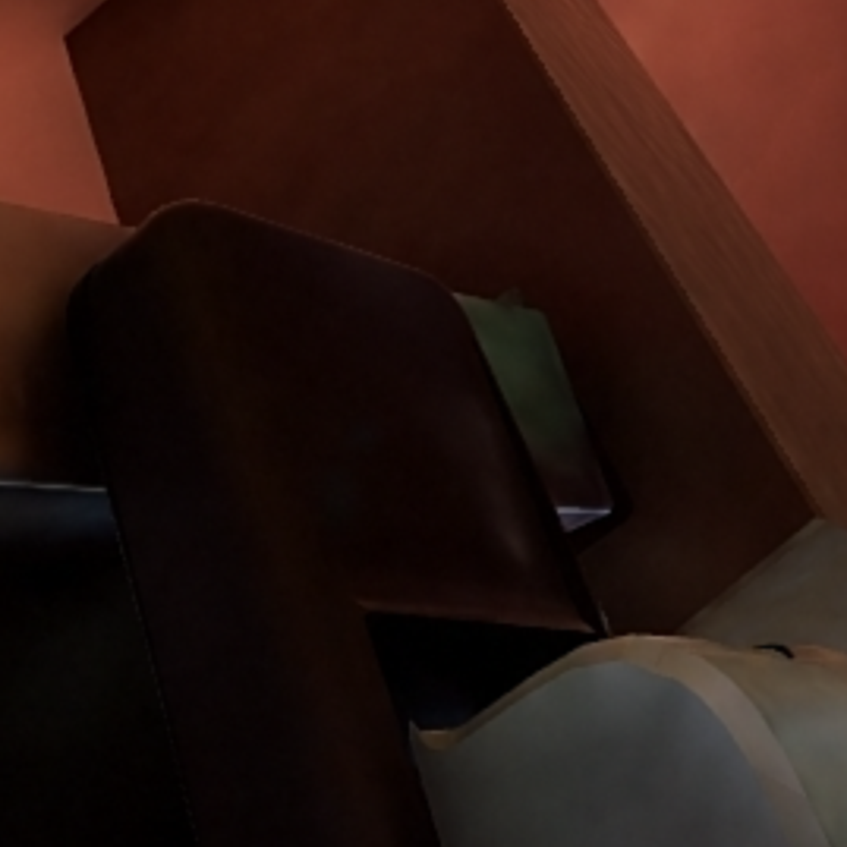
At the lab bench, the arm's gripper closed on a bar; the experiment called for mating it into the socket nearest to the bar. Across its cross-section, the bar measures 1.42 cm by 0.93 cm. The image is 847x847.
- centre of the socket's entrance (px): [492, 455]
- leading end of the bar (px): [526, 436]
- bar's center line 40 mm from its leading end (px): [51, 390]
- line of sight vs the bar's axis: 32.9°
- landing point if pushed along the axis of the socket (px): [554, 449]
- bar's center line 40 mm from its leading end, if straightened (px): [86, 237]

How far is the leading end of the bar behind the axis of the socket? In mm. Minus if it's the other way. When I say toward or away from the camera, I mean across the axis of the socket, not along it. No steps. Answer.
-4.6

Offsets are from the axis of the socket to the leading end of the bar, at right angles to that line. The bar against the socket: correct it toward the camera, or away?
away

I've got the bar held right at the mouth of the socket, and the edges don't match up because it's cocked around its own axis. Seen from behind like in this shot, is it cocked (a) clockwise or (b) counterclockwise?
a

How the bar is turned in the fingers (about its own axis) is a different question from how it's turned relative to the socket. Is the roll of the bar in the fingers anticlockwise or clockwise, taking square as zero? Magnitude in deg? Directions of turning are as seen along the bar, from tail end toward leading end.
clockwise, 9.8°

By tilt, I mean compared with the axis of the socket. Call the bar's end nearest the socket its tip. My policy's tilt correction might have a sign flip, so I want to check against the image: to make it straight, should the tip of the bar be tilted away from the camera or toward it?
The tip should be tilted toward the camera.
